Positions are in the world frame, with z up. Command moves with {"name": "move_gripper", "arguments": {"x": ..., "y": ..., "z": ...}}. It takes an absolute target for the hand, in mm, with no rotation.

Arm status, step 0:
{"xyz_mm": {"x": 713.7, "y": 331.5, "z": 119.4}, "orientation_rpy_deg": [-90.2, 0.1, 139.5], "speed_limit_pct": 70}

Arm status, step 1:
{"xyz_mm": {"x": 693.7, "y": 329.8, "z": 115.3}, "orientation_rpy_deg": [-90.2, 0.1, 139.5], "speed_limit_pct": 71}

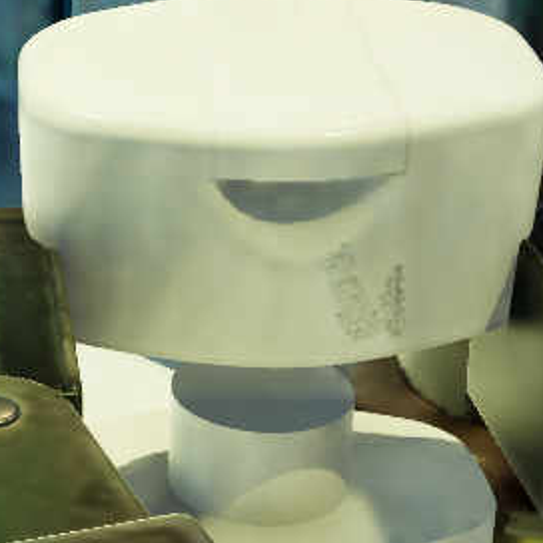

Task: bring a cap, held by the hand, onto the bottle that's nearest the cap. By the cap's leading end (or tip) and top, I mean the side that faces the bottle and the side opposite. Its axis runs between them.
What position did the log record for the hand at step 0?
{"x": 713.7, "y": 331.5, "z": 119.4}
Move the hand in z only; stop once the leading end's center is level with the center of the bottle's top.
{"name": "move_gripper", "arguments": {"x": 693.7, "y": 329.8, "z": 102.0}}
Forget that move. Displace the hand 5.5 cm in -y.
{"name": "move_gripper", "arguments": {"x": 693.7, "y": 274.8, "z": 115.3}}
